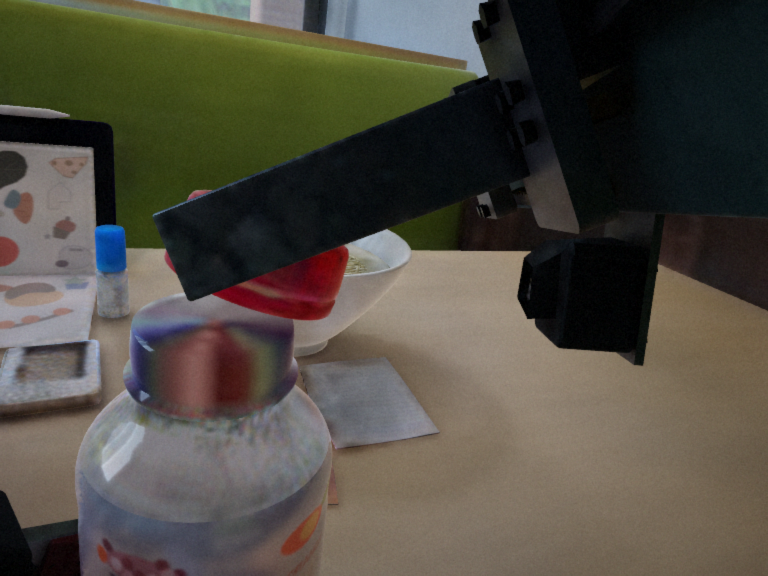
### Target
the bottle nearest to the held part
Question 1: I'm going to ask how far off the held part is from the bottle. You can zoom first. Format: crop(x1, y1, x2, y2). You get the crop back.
crop(60, 50, 450, 440)
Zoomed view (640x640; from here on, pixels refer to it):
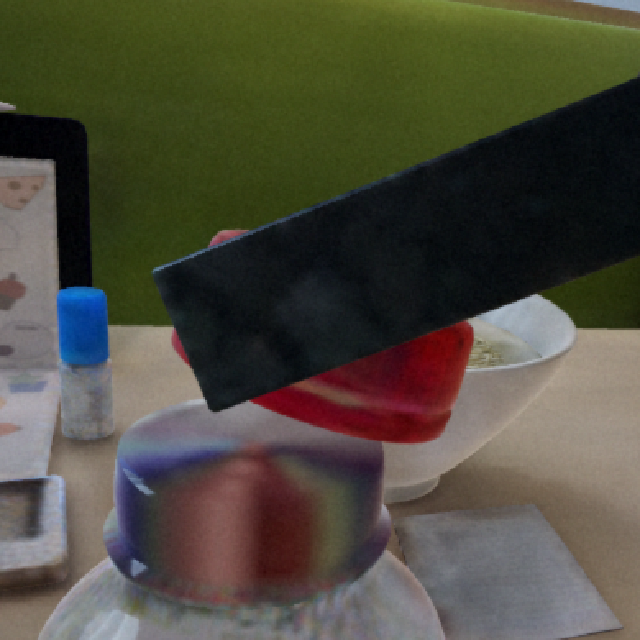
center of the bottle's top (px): x=256, y=443
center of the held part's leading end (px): x=312, y=384
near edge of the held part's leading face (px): x=321, y=429
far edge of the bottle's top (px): x=261, y=394
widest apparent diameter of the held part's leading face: 288 px
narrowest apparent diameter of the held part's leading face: 69 px
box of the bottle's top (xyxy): [115, 394, 384, 505]
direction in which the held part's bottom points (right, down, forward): [-0.38, 0.91, 0.16]
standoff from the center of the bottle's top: 6.3 mm
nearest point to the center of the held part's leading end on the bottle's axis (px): x=257, y=402
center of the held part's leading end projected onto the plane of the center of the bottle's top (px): x=310, y=423
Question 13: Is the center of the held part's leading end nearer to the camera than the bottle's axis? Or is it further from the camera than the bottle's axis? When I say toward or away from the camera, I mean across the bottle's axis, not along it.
further
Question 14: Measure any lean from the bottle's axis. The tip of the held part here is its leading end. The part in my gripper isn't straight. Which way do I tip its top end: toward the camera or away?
Toward the camera.
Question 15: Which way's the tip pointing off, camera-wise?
Toward the camera.
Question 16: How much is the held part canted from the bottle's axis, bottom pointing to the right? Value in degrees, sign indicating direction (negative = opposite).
-17
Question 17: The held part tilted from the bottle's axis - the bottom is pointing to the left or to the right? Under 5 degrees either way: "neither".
left
